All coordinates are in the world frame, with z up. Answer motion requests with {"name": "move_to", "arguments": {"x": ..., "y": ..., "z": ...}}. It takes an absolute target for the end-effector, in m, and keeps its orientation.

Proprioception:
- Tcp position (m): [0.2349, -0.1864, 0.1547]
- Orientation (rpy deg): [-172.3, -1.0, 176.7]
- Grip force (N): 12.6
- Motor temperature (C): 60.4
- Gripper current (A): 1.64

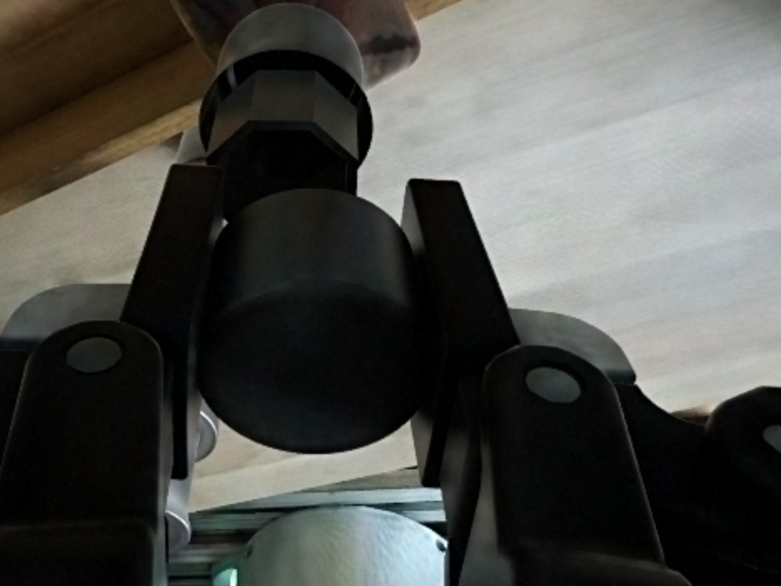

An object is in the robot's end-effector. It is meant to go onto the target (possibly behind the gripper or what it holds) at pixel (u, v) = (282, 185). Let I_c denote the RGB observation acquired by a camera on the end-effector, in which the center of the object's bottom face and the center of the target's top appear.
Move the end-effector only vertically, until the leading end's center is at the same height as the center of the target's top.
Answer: {"name": "move_to", "arguments": {"x": 0.2349, "y": -0.1864, "z": 0.1419}}
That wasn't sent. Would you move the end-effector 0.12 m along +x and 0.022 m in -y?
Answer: {"name": "move_to", "arguments": {"x": 0.3549, "y": -0.2084, "z": 0.1547}}
